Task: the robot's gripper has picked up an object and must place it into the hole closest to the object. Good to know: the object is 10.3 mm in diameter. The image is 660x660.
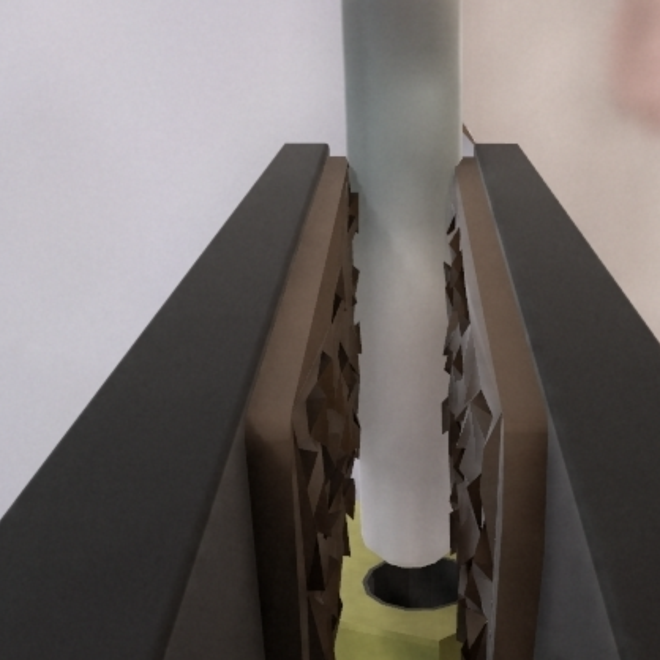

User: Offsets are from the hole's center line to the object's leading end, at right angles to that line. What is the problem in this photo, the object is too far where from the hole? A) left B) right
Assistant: A
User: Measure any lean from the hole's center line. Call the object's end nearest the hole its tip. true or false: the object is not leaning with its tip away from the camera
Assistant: false
